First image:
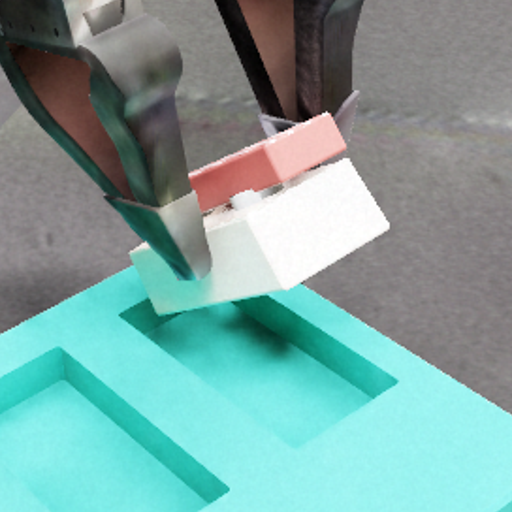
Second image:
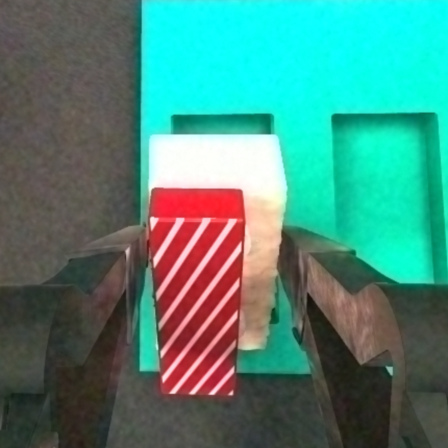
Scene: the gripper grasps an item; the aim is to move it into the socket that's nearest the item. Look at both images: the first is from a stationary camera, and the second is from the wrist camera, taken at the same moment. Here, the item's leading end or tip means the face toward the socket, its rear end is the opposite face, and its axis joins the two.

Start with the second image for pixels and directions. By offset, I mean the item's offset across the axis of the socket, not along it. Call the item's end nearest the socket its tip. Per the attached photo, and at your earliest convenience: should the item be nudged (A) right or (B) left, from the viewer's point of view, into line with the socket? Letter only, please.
A
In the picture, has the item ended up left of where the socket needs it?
Yes
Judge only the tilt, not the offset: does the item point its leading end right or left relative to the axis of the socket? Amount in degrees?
left, 0.6°
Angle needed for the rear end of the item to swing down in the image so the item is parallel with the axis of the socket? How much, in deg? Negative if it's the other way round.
-37.8
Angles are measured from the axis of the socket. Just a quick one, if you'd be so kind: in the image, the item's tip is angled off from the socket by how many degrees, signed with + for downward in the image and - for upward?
-37.8°
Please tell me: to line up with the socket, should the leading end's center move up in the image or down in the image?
down
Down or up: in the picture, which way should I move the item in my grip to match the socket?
down
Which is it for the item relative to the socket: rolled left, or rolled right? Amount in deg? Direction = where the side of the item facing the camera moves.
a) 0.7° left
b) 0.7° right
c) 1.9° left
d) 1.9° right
d
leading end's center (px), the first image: (267, 278)
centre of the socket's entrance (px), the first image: (251, 346)
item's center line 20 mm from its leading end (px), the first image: (234, 211)
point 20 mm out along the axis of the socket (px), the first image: (248, 288)
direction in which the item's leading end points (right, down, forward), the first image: [0.44, 0.89, -0.08]
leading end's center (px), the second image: (211, 219)
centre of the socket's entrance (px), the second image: (223, 216)
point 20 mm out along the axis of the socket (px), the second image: (224, 228)
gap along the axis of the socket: 23 mm
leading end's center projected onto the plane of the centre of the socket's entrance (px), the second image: (212, 207)
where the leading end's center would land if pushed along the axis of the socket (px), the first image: (270, 345)
